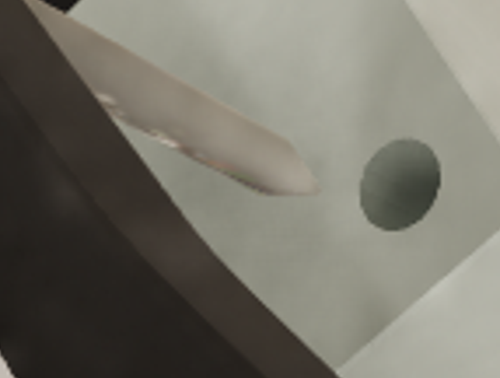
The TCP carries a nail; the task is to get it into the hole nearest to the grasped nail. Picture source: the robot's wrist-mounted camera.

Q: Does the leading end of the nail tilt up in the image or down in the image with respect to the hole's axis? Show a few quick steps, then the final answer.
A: Leading end at (315,190)
20 mm back along its center line: (117,82)
If it were straight, that would be at (114,93)
The difference has a component of 11.5 px up in the image
At about 17.27 px/mm, that's 11.5 / 17.27 = 0.7 mm
Its rear end leans asin(0.7 / 20) = 2° that way, so its leading end points down in the image
Final answer: down

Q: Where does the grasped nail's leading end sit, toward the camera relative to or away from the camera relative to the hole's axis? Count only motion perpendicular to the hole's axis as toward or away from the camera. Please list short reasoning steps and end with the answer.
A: Leading end at (315,190), hole at (399,184)
Gap along the axis ≈ 3.8 mm
Pushed straight in, it lands at (349,206)
Its miss has a component of 34.8 px away from the camera
Scale that way ≈ 12.48 px/mm
Offset = 34.8 / 12.48 = 2.8 mm
Final answer: away

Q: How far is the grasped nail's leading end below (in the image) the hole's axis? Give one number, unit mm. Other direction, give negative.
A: 2.7
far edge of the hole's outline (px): (364,167)
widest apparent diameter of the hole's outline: 97 px
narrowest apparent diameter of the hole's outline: 77 px
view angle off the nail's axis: 40°
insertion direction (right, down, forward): [0.67, 0.35, 0.65]
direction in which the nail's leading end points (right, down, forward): [0.66, 0.39, 0.64]
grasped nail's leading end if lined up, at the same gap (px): (365,167)
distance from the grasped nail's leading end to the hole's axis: 3.9 mm
